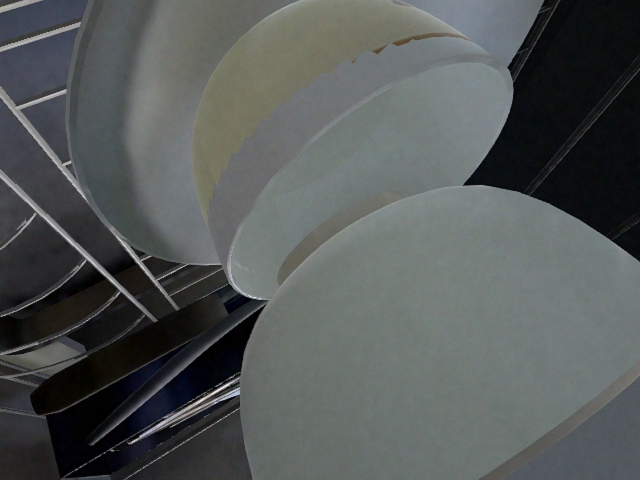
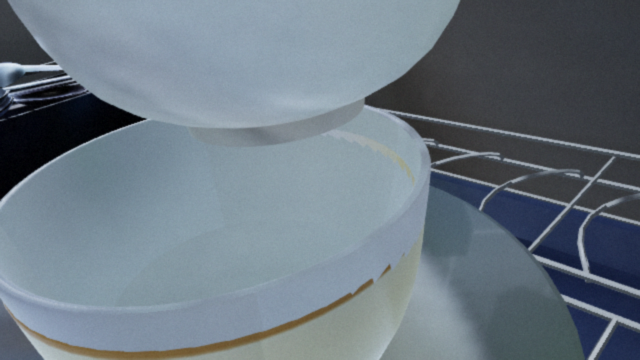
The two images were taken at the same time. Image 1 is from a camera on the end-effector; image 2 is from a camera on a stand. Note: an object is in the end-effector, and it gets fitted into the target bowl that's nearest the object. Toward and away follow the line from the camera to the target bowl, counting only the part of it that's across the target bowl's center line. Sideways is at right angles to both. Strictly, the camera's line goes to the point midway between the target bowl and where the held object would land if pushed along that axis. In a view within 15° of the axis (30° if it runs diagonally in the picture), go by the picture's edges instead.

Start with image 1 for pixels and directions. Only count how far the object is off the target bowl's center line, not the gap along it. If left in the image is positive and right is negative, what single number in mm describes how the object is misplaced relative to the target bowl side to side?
+16.5 mm

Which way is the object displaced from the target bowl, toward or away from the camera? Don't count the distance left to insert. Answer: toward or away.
toward

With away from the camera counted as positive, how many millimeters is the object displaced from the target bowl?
-12.4 mm
